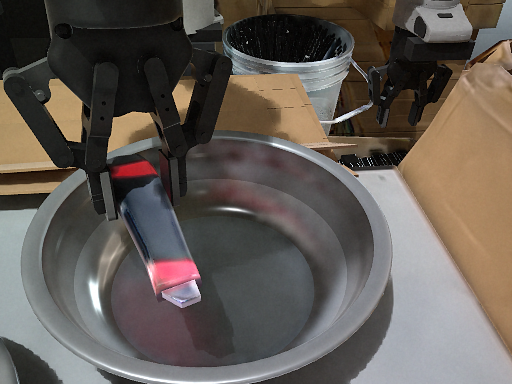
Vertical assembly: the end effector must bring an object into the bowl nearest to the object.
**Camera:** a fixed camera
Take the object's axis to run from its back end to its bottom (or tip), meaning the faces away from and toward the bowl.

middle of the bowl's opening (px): [212, 218]
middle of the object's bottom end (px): [152, 224]
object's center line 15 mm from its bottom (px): [149, 208]
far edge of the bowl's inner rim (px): [198, 133]
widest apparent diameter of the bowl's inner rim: 350 px
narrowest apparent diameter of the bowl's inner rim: 238 px
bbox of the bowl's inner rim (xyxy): [32, 133, 381, 371]
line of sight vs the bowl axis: 49°
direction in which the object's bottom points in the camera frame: [-0.02, 0.78, 0.63]
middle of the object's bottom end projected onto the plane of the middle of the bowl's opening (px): [153, 232]
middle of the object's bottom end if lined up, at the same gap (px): [211, 211]
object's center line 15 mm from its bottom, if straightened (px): [149, 207]
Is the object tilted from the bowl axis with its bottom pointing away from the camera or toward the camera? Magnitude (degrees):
away, 1°
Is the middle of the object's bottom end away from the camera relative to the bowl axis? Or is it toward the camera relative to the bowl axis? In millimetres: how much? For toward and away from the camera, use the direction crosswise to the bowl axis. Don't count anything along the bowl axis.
toward, 8.6 mm
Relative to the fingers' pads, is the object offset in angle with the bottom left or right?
right
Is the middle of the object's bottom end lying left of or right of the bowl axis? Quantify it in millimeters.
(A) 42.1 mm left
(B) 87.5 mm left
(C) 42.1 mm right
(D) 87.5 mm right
A
